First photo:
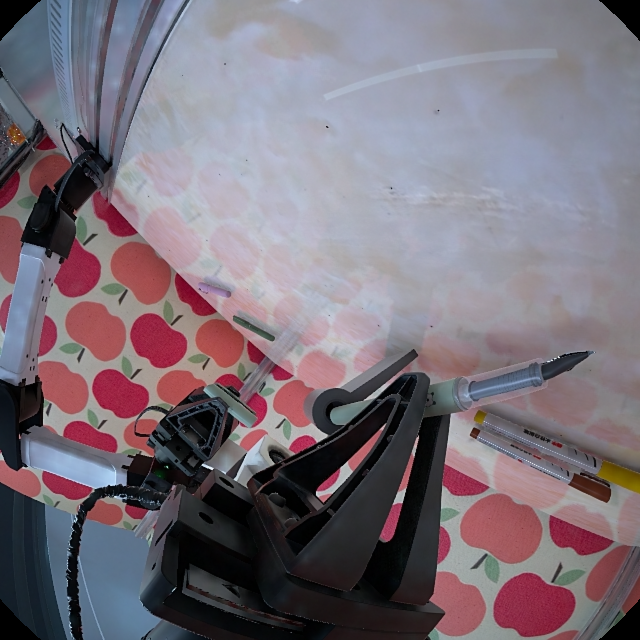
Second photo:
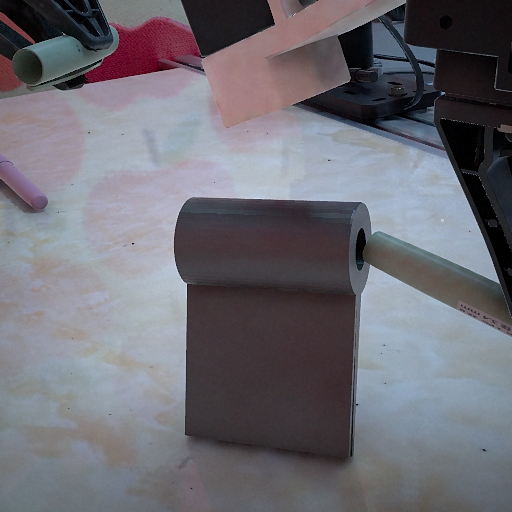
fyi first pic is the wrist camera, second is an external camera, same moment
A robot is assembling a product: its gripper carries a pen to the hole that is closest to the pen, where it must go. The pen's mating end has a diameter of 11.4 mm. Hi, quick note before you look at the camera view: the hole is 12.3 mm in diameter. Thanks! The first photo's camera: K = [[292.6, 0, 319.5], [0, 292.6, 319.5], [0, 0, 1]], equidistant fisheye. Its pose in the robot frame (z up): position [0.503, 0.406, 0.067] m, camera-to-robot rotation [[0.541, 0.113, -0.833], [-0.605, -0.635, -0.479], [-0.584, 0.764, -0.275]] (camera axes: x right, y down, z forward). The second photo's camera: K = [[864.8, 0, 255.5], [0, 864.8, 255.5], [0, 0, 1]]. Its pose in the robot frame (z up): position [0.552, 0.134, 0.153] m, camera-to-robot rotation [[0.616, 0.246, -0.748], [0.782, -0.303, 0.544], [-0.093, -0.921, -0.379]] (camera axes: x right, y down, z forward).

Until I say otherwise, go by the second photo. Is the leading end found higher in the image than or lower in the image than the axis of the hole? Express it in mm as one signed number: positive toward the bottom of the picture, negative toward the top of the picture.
-1.4
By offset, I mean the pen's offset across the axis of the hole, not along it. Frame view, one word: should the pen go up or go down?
down
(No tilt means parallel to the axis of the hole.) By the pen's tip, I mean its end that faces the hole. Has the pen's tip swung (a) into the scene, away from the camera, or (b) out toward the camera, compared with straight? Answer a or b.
a
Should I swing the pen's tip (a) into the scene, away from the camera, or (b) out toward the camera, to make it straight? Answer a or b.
b
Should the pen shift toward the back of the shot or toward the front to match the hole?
Toward the back
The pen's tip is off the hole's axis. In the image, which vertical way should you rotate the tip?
Down
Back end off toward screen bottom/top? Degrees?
Toward screen bottom, 22.1°
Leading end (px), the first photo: [336, 416]
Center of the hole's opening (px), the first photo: [336, 412]
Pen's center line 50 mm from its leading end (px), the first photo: [402, 406]
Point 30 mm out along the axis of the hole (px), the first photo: [349, 416]
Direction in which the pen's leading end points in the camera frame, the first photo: [-0.49, 0.34, 0.80]
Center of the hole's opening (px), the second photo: [360, 249]
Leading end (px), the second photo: [368, 244]
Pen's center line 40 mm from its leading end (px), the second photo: [499, 307]
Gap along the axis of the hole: 2.7 mm
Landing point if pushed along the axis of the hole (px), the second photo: [359, 244]
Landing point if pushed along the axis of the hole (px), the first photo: [335, 415]
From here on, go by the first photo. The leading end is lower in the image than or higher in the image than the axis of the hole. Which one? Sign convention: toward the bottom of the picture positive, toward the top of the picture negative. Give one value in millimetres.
2.0
